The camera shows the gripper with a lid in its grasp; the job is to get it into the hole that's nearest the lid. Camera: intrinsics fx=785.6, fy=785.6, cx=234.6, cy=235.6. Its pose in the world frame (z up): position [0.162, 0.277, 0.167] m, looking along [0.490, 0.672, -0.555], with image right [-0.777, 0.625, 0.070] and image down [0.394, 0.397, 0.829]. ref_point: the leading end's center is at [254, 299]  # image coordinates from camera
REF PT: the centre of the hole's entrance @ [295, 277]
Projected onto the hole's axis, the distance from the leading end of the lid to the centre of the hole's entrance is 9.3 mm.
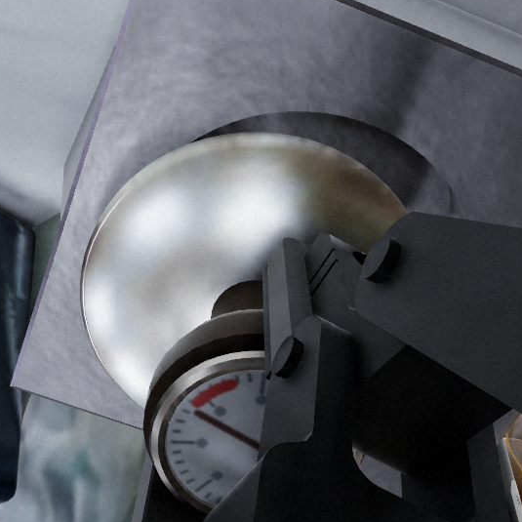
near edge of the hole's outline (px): [304, 111]
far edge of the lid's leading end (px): [251, 439]
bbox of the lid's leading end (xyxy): [82, 133, 428, 437]
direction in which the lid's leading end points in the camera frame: [0.02, -0.40, 0.91]
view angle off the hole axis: 32 deg
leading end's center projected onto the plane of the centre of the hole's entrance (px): [256, 275]
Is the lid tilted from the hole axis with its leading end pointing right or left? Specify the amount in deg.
left, 3 deg
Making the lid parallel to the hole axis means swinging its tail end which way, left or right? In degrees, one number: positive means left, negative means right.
+3
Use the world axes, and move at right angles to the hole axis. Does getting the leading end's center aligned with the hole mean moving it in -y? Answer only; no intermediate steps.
no
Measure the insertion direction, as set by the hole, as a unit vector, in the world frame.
[0.19, 0.44, -0.88]
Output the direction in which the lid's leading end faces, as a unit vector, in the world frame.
[0.28, 0.46, -0.84]
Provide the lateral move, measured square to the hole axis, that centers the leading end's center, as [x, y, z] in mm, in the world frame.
[-6.8, 5.1, 1.1]
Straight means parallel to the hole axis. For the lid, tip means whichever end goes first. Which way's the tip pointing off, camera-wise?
Away from the camera.
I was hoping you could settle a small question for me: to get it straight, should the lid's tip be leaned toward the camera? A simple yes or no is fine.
Yes
